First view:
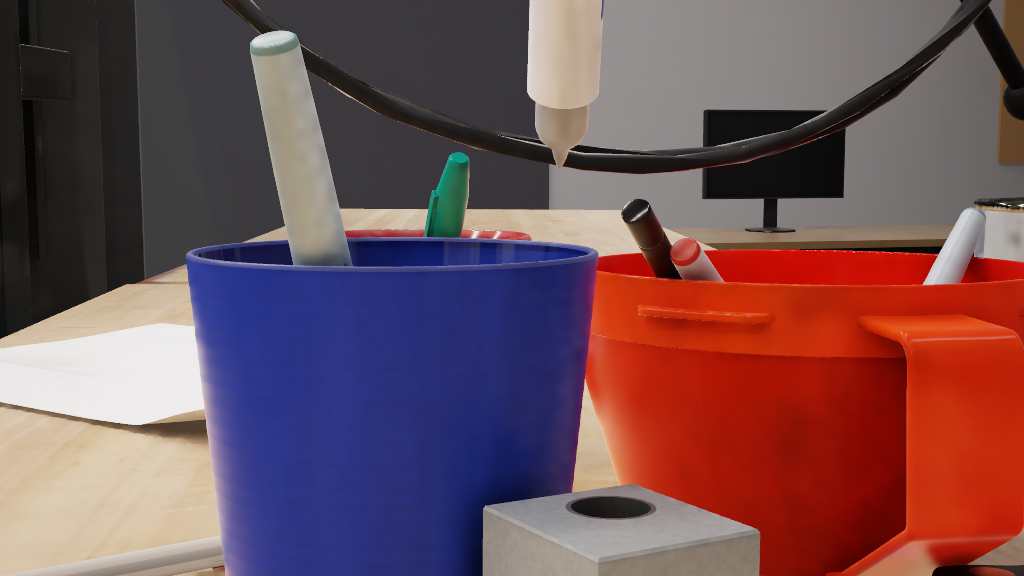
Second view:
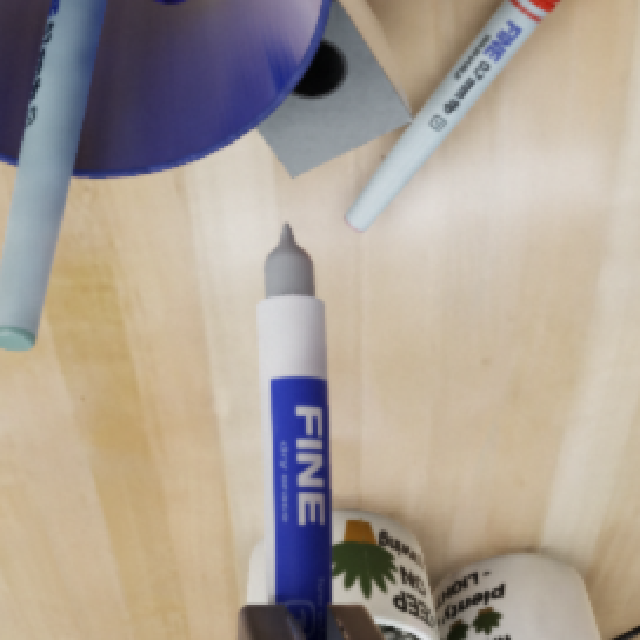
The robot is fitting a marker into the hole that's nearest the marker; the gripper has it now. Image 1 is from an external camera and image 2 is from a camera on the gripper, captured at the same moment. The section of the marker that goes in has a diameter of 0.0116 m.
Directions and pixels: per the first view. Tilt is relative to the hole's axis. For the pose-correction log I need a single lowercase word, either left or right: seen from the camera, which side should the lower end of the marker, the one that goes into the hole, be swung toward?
right
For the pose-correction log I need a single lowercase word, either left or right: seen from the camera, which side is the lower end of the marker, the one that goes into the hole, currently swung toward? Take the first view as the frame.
left
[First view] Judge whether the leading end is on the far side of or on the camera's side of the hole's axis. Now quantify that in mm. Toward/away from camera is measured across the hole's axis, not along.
1.0 mm to the camera's side
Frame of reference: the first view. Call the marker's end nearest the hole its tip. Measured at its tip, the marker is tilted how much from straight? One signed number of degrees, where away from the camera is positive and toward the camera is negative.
+33.6°
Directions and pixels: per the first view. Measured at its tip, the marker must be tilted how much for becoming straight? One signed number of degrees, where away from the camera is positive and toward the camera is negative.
-33.6°
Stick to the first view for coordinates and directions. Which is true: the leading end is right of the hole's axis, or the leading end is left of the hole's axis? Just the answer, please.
Left
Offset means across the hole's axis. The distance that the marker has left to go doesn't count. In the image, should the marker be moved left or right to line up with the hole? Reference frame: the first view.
Right
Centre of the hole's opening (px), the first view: (610, 507)
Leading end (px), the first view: (559, 166)
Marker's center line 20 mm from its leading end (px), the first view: (563, 62)
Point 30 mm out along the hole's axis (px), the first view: (613, 336)
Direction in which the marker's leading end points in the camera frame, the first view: [-0.01, 0.77, 0.64]
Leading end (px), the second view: (286, 223)
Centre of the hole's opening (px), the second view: (311, 68)
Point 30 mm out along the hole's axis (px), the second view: (325, 137)
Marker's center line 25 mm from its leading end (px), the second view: (292, 362)
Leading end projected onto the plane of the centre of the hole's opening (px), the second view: (267, 70)
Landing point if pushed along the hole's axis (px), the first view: (556, 507)
